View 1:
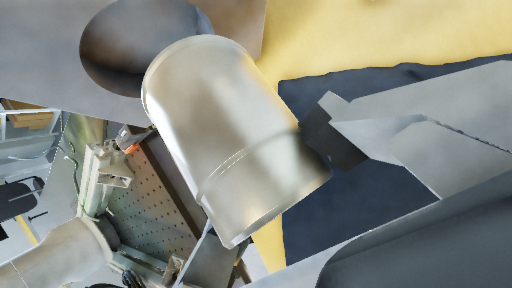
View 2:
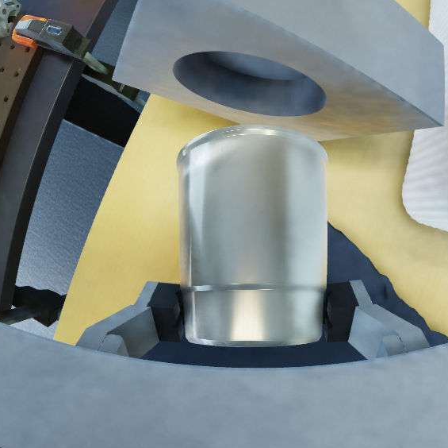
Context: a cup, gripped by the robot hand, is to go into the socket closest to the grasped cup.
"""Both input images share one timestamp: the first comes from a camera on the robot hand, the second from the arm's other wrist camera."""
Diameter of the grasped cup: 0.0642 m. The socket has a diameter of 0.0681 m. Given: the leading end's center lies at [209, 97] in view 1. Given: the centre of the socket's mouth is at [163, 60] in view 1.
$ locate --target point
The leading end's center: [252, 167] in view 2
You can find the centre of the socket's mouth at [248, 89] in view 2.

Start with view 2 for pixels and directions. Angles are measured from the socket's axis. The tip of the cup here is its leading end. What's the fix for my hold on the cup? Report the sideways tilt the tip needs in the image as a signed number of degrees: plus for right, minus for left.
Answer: 11°
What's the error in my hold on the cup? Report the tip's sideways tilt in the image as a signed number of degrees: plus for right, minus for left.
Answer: -11°
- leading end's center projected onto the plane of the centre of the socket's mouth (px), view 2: [267, 97]
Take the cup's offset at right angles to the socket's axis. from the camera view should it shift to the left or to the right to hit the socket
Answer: to the left
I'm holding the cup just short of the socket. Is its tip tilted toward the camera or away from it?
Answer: Away from the camera.
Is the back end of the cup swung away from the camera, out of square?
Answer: No
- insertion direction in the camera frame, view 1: [-0.56, -0.83, 0.00]
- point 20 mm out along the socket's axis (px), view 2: [238, 133]
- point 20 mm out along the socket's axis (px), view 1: [183, 89]
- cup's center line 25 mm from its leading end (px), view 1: [228, 127]
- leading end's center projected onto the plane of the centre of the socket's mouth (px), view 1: [178, 51]
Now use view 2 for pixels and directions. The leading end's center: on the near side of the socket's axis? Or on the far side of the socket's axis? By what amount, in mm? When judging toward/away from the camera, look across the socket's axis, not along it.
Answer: 4.4 mm to the far side
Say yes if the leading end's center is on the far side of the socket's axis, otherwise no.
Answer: yes
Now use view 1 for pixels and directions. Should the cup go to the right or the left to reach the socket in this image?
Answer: The left
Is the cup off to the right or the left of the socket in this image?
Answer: The right
